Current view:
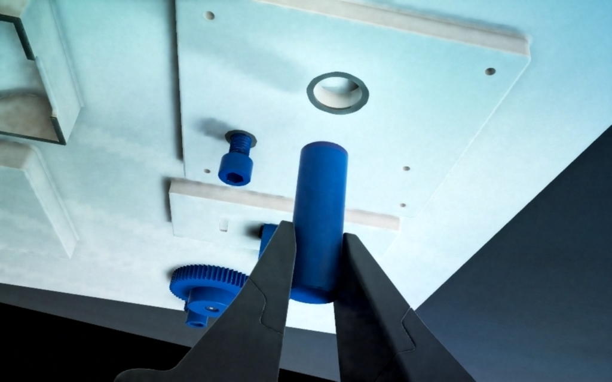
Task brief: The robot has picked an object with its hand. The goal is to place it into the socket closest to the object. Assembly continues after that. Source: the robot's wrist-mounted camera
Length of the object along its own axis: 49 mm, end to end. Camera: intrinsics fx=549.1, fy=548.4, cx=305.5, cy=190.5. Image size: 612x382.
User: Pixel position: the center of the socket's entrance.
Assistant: (337, 94)
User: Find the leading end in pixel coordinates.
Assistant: (324, 153)
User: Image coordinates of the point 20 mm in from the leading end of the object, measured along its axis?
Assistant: (319, 206)
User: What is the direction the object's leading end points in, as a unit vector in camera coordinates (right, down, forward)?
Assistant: [0.10, -0.87, 0.48]
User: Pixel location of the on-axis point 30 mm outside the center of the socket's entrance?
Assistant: (330, 164)
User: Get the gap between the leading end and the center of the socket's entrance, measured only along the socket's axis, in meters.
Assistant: 0.0236 m
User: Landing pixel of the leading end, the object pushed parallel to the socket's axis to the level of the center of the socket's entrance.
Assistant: (330, 99)
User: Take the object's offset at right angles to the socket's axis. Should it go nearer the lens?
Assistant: Yes
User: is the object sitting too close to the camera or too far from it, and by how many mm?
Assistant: too far from the camera, 3.3 mm
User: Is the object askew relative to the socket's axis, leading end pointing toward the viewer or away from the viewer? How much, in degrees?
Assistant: toward, 2.5 degrees
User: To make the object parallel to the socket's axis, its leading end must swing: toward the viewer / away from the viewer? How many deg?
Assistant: away, 2.5 degrees
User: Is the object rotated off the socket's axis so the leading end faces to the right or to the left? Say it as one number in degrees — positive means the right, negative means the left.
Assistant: -0.3
